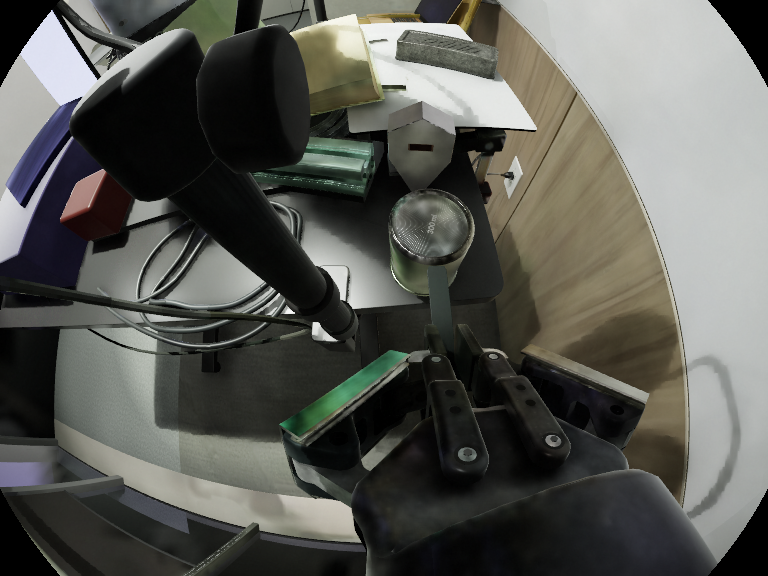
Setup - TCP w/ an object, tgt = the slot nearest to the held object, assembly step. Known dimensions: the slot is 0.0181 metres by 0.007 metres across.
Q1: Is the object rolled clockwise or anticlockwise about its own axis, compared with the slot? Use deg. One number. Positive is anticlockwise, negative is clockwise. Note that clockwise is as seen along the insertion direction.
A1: -3

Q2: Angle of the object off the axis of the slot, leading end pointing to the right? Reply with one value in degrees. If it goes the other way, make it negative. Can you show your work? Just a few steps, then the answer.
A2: Leading end at (436, 266)
30 mm back along its center line: (440, 312)
If it were straight, that would be at (436, 312)
The difference has a component of 4.4 px to the right
At about 1.65 px/mm, that's 4.4 / 1.65 = 2.7 mm
Its tail end leans asin(2.7 / 30) = 5° that way, so its leading end points to the left
So: -5
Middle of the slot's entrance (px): (420, 147)
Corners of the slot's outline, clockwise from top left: (409, 144), (432, 145), (431, 151), (409, 150)
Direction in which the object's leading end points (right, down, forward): [-0.03, -0.95, 0.31]
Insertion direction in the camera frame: [0.06, -0.94, 0.33]
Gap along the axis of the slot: 106.7 mm
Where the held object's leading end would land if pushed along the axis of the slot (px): (432, 147)
